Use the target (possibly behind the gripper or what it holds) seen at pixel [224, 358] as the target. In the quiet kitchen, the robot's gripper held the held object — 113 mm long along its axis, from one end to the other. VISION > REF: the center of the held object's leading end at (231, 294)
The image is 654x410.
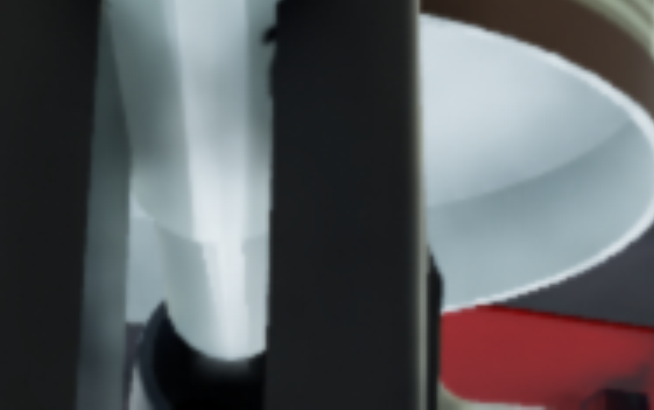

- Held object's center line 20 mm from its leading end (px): (222, 188)
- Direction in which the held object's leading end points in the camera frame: [0.06, 0.52, 0.85]
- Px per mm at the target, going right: 14.2
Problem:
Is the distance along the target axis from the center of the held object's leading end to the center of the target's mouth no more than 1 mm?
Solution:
No
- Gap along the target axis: 8.9 mm
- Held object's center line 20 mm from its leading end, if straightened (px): (253, 188)
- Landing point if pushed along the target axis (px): (222, 335)
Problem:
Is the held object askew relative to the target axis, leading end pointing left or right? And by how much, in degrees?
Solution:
5° right
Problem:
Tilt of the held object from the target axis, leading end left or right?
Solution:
Right
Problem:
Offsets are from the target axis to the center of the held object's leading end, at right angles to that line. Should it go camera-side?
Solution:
Yes.
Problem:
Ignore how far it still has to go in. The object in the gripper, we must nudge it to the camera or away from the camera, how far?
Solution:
To the camera, 1.6 mm.
